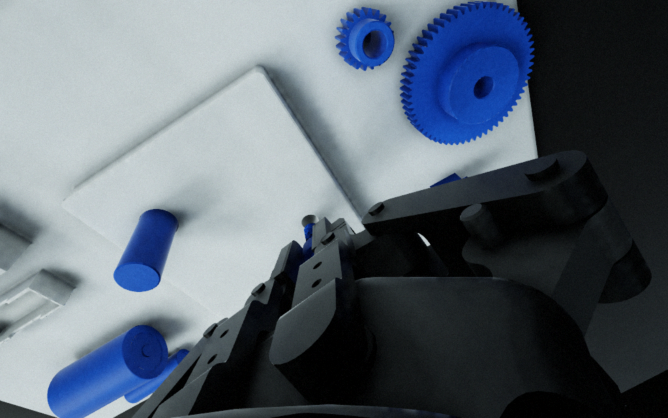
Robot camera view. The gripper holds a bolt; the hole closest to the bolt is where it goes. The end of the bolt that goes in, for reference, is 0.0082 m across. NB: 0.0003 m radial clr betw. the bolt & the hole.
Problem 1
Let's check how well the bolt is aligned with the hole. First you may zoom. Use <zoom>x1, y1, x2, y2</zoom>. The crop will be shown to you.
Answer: <zoom>260, 170, 360, 270</zoom>
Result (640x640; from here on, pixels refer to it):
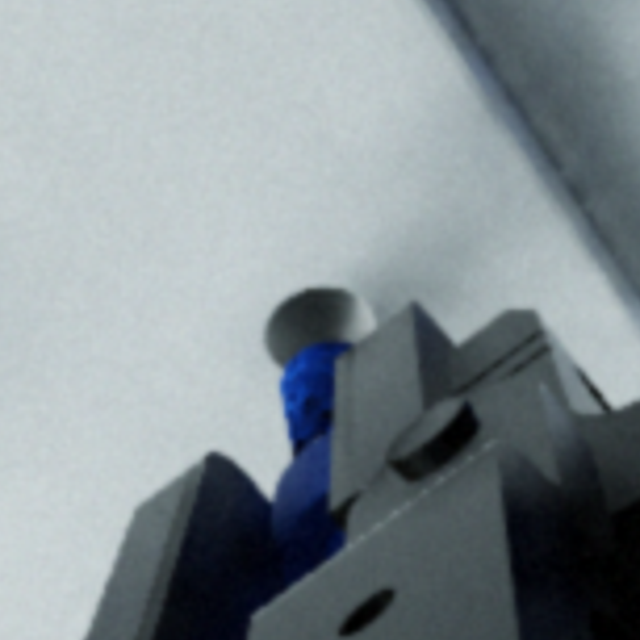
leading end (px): [330, 383]
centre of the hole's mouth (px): [320, 333]
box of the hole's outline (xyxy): [266, 289, 373, 376]
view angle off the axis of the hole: 37.2°
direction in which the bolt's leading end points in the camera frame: [-0.17, -0.37, 0.91]
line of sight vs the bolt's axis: 26.0°
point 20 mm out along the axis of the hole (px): [359, 488]
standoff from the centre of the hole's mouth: 6.4 mm
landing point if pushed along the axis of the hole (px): [318, 337]
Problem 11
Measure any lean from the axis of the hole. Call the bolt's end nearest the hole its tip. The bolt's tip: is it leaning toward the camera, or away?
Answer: away
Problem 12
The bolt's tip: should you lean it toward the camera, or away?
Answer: toward
